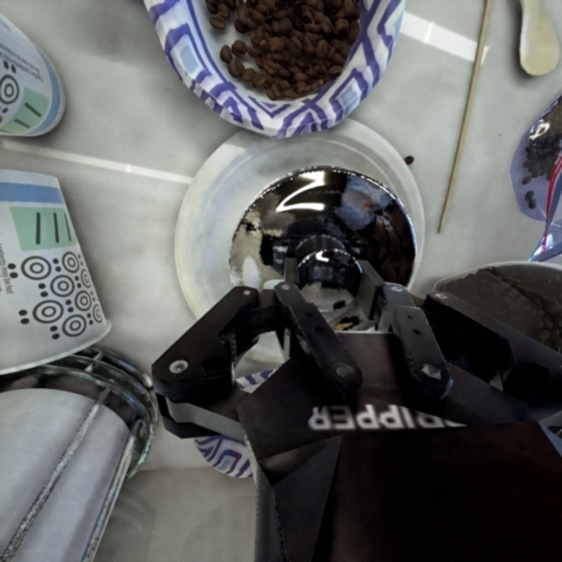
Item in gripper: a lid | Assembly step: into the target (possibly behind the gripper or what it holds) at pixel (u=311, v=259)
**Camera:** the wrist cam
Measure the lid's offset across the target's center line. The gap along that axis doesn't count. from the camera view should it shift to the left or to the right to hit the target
to the right
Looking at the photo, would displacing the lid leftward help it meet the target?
No
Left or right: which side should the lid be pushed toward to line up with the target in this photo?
right
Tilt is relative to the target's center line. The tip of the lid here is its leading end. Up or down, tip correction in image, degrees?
Down 3°
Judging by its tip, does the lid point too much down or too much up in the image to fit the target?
up
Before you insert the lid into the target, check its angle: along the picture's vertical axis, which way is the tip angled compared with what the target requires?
Up
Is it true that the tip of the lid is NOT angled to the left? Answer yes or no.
yes
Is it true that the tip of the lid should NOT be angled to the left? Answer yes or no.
no
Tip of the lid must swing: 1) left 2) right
1
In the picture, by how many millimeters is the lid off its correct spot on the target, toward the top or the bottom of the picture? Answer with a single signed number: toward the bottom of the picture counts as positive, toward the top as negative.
-8.9 mm
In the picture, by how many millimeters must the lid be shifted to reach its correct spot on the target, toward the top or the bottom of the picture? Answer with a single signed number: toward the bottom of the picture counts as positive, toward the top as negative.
+8.9 mm
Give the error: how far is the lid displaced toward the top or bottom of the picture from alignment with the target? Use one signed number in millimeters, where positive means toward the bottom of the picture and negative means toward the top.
-8.9 mm
